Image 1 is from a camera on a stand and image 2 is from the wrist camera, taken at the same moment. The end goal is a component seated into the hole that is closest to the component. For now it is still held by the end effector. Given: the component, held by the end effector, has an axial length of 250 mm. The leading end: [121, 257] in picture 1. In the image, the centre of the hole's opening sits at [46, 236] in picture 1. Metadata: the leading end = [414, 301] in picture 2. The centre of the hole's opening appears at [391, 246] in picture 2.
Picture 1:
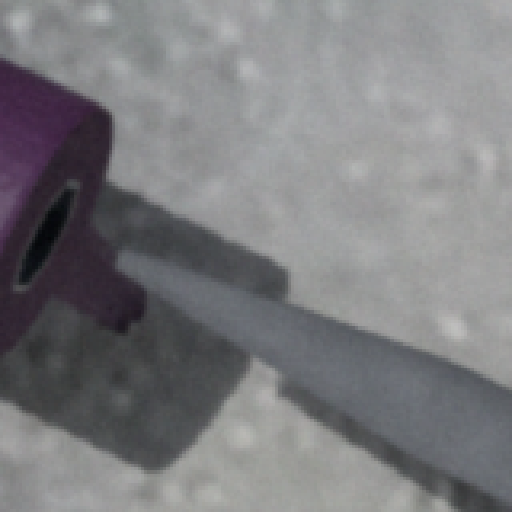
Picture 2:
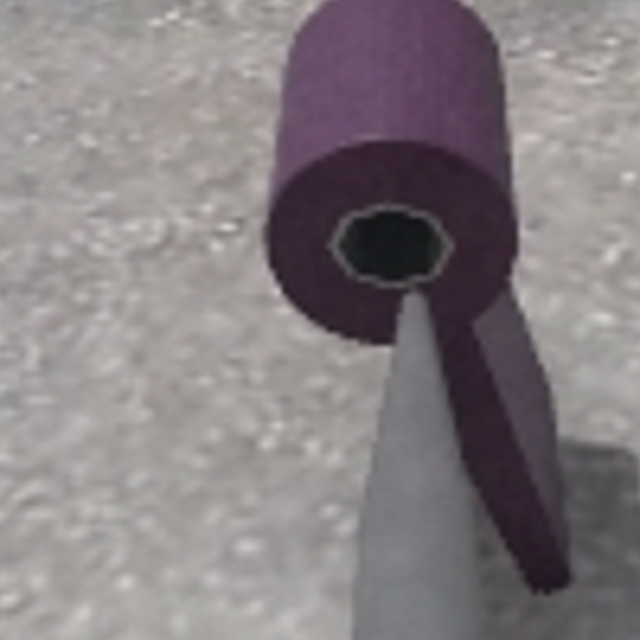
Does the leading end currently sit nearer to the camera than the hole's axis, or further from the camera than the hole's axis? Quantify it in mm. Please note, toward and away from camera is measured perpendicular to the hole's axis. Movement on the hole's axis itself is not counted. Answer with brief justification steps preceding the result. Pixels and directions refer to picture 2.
Picture 2: leading end at [414, 301], hole at [391, 246]
Picture 1: leading end at [121, 257], hole at [46, 236]
Let g be the gap along the axis, d the offset away from picture 2's camera, and s the offset to the right in picture 2
s ≈ 1.9 mm
In picture 2 it looks 4.3 mm out along the axis: 0.57 g + 0.82 d - 0.01 s = 4.3
In picture 1 it looks 5.6 mm out along the axis: 0.97 g + 0.22 d + 0.1 s = 5.6
Solving: g = 5.2 mm, d = 1.7 mm
=> 1.7 mm further
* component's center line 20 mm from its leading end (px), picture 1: [362, 375]
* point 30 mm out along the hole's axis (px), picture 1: [411, 413]
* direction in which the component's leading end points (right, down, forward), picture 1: [-0.88, -0.44, 0.18]
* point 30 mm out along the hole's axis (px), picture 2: [387, 499]
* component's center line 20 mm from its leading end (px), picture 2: [415, 472]
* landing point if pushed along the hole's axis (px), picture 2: [414, 263]
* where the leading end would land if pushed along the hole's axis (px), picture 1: [59, 227]

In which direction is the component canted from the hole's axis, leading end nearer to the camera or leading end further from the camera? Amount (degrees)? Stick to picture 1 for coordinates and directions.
0°
